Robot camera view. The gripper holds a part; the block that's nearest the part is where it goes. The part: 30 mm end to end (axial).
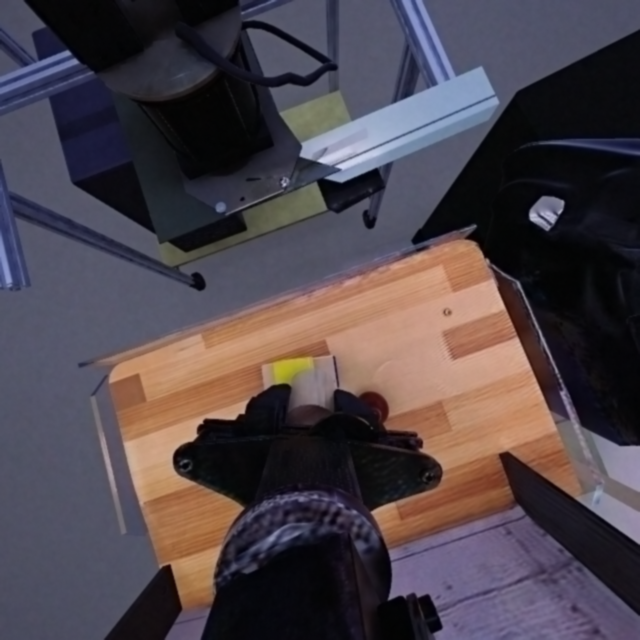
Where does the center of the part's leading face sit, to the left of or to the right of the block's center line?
right
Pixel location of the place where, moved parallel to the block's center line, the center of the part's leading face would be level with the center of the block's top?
(315, 381)
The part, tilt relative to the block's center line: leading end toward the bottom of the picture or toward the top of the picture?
up
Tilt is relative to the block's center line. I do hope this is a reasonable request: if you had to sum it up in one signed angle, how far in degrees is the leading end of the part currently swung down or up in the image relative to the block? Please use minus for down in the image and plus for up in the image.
+35°
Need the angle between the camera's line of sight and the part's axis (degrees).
43°
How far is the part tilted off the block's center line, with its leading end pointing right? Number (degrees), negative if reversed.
-2
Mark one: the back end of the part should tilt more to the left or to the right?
left
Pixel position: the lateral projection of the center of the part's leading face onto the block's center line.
(287, 384)
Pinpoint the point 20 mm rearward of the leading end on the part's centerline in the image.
(311, 409)
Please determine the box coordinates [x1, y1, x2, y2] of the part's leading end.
[289, 367, 335, 402]
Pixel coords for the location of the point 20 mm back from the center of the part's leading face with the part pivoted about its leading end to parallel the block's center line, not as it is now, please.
(309, 390)
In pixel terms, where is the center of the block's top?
(293, 380)
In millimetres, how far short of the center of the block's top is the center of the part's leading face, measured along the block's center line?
Unclear when looking along the axis: roughly 16 to 38 mm. A look from the side would help.
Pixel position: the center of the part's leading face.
(312, 385)
